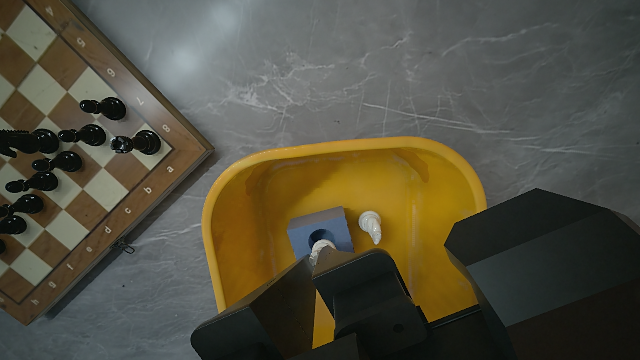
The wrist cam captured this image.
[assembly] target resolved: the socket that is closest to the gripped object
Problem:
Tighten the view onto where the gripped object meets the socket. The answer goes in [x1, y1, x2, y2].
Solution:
[270, 190, 370, 290]
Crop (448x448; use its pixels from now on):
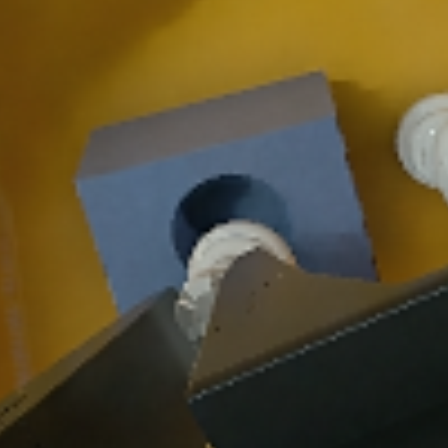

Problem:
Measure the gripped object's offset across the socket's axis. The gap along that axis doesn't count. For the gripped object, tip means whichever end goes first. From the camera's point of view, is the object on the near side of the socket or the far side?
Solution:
The far side.

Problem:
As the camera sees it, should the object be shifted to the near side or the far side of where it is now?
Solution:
the near side

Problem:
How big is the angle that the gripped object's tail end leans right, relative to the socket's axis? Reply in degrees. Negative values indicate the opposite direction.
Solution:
-10

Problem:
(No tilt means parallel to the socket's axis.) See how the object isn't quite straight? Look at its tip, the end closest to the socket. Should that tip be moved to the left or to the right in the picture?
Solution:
Left

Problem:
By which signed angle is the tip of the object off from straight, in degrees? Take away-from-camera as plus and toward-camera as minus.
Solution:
+19°

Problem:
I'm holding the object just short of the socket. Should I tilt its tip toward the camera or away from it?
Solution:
Toward the camera.
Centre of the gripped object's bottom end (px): (244, 276)
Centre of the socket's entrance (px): (232, 231)
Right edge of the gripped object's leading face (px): (299, 276)
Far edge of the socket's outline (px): (233, 287)
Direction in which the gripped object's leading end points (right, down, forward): [0.18, 0.11, 0.98]
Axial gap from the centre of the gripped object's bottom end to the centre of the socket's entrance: 5 mm
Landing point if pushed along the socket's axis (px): (243, 261)
